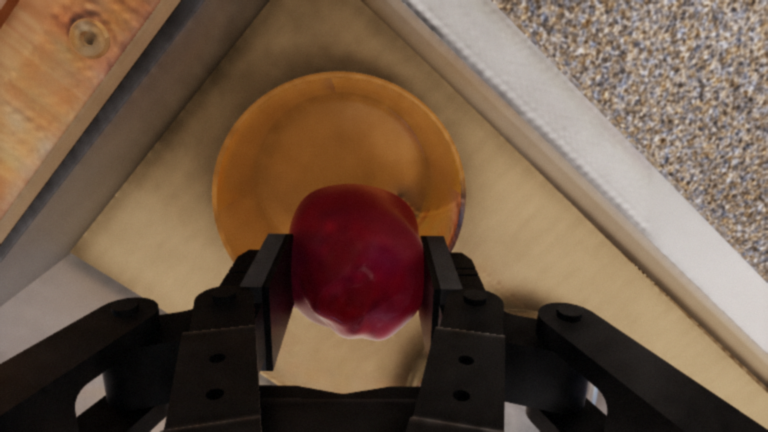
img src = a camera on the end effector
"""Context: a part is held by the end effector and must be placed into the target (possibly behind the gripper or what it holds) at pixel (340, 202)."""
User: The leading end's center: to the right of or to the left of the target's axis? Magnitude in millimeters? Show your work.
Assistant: Leading end at x=352, y=240, target at x=340, y=202
Gap along the axis ≈ 5.9 mm
Pushed straight in, it lands at x=352, y=234
Its miss has a component of 12.3 px right
Scale that way ≈ 3.05 px/mm
Offset = 12.3 / 3.05 = 4.0 mm
Answer: 4.0 mm right

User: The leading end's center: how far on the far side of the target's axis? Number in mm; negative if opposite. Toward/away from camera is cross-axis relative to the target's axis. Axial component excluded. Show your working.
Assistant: Leading end at x=352, y=240, target at x=340, y=202
Gap along the axis ≈ 5.9 mm
Pushed straight in, it lands at x=352, y=234
Its miss has a component of 32.3 px to the far side
Scale that way ≈ 2.9 px/mm
Offset = 32.3 / 2.9 = 11.1 mm
Answer: +11.1

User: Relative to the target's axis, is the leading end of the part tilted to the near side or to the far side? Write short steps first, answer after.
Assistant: If it were straight, the part would be seen about 20° from end-on
It's seen about 26° from end-on
Its rear end leans 26 - 20 = 6° to the far side, so its leading end points to the near side
Answer: near side
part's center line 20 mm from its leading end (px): x=360, y=269
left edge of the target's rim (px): x=217, y=201
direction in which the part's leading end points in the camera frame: [-0.16, -0.38, 0.91]
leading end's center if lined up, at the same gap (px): x=340, y=207
